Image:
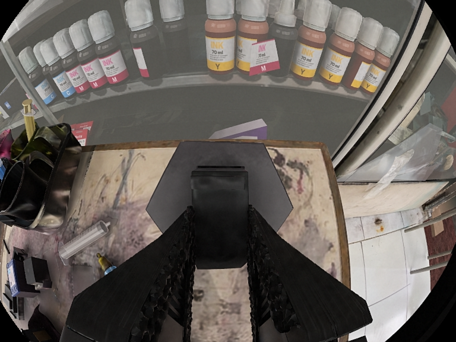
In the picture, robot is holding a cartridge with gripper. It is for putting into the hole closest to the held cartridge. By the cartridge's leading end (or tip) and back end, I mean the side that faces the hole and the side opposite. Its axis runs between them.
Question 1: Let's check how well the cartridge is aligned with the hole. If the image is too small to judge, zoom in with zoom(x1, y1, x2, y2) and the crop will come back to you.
zoom(150, 110, 310, 270)
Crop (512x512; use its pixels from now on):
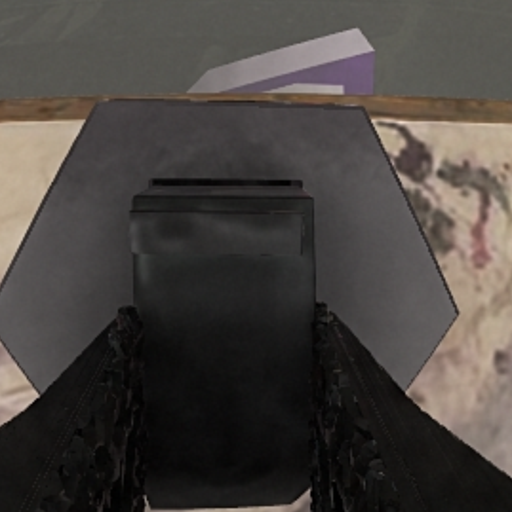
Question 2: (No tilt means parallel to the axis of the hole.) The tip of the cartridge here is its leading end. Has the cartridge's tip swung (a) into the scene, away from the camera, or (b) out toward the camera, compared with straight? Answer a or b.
a
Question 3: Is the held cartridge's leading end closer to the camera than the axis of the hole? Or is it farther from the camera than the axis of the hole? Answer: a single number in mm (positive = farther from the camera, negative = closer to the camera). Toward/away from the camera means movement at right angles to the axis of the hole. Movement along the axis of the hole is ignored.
0
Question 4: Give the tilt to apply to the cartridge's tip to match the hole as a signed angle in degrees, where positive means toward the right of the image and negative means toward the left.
-4.3°
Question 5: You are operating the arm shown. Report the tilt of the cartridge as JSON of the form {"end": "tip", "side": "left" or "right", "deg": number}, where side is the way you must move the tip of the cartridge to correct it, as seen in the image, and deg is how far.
{"end": "tip", "side": "left", "deg": 4.3}
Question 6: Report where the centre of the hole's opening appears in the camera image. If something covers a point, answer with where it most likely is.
(228, 324)
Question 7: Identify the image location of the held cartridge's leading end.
(230, 332)
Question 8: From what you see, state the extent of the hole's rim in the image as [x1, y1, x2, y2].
[148, 178, 303, 443]
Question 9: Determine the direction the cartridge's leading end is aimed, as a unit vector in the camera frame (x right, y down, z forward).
[-0.01, -0.09, 1.00]
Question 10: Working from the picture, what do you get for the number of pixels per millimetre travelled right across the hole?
5.0
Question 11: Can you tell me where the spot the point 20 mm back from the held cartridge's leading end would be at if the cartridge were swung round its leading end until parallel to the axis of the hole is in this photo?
(239, 381)
